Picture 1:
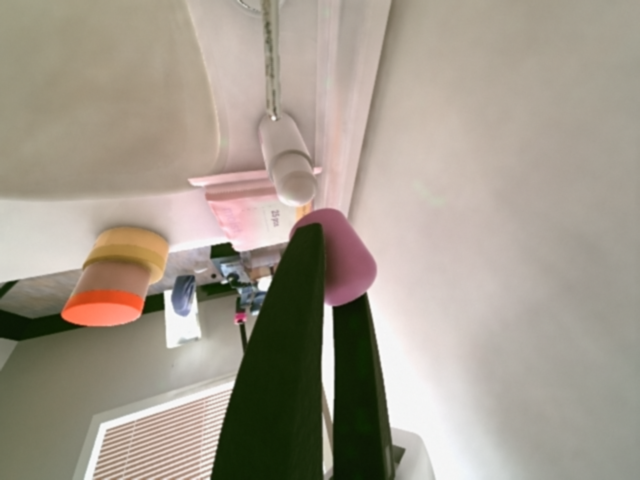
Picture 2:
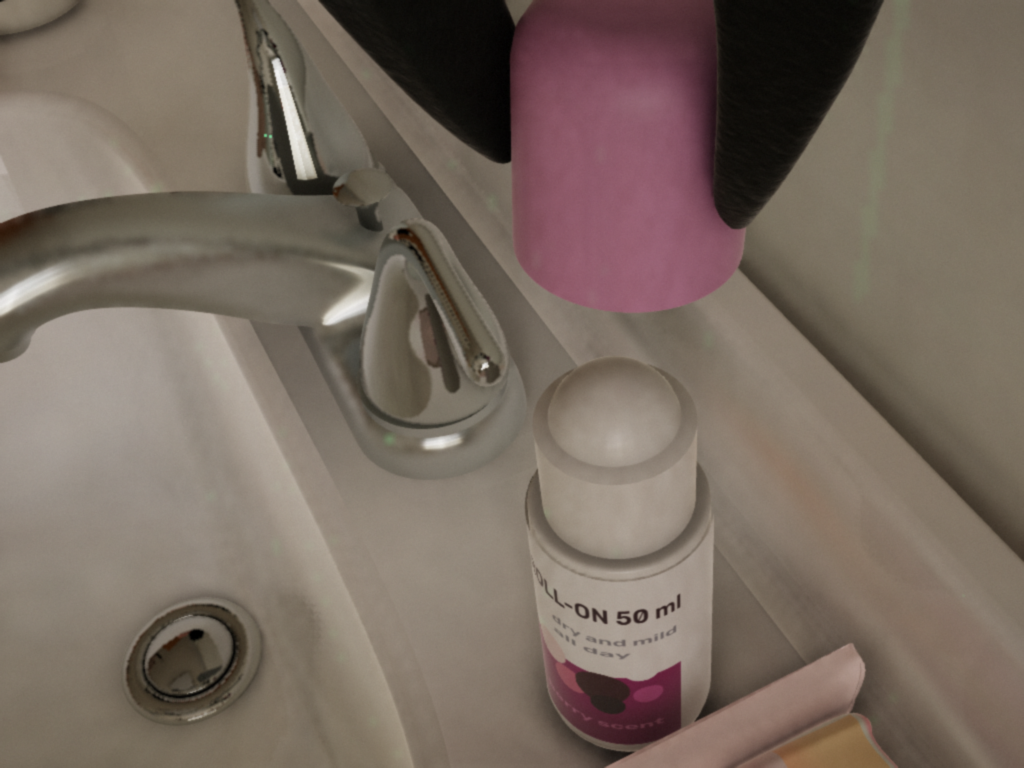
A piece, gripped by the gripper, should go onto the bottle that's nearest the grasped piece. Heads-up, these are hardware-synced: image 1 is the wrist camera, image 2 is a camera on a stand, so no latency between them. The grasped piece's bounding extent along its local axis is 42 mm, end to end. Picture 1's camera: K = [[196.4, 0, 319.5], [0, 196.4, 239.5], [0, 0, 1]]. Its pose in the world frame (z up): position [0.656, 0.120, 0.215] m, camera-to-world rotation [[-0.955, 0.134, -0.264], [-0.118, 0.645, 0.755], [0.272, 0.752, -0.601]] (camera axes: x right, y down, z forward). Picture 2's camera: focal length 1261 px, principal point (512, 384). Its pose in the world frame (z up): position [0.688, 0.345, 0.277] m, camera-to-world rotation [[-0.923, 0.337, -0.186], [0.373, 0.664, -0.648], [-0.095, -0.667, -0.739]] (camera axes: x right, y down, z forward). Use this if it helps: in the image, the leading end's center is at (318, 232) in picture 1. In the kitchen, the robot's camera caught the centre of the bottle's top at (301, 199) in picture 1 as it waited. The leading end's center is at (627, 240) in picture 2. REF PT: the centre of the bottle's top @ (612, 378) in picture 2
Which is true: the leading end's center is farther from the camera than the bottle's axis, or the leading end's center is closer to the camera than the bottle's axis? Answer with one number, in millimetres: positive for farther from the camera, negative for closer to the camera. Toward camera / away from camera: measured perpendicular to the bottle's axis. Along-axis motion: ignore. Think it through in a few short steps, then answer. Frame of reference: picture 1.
Picture 1: leading end at (318, 232), bottle at (301, 199)
Picture 2: leading end at (627, 240), bottle at (612, 378)
Let g be the gap along the axis, d the offset away from picture 1's camera, and s the offset to the right in picture 1
s ≈ 3.4 mm
In picture 1 it looks 21.5 mm out along the axis: 0.65 g + 0.76 d - 0.01 s = 21.5
In picture 2 it looks 21.9 mm out along the axis: 0.67 g - 0.56 d + 0.49 s = 21.9
Solving: g = 31.4 mm, d = 1.5 mm
Final answer: 1.5
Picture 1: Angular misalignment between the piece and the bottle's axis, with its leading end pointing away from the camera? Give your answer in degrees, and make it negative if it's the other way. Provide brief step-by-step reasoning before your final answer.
Leading end at (318, 232)
30 mm back along its center line: (340, 273)
If it were straight, that would be at (334, 276)
The difference has a component of 0.4 px closer to the camera
At about 0.88 px/mm, that's 0.4 / 0.88 = 0.5 mm
Its tail end leans asin(0.5 / 30) = 1° that way, so its leading end points farther from the camera
Final answer: 1
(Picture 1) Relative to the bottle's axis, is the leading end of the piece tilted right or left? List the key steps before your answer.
Leading end at (318, 232)
30 mm back along its center line: (340, 273)
If it were straight, that would be at (334, 276)
The difference has a component of 6.4 px right
At about 1.98 px/mm, that's 6.4 / 1.98 = 3.2 mm
Its tail end leans asin(3.2 / 30) = 6° that way, so its leading end points left
Final answer: left
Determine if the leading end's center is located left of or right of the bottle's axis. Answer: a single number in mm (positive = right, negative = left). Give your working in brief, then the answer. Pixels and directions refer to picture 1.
Leading end at (318, 232), bottle at (301, 199)
Gap along the axis ≈ 31.5 mm
Pushed straight on, it lands at (306, 199)
Its miss has a component of 4.9 px right
Scale that way ≈ 1.45 px/mm
Offset = 4.9 / 1.45 = 3.4 mm
Final answer: 3.4
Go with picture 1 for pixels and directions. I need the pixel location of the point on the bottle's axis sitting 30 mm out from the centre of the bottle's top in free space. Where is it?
(312, 231)
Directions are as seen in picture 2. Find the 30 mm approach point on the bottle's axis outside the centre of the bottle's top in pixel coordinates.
(605, 252)
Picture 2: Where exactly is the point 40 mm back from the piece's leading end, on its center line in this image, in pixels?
(639, 6)
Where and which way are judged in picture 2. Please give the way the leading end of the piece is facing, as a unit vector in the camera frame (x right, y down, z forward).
[0.02, 0.73, 0.68]
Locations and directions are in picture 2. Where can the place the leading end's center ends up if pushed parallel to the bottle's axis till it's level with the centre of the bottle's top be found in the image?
(632, 372)
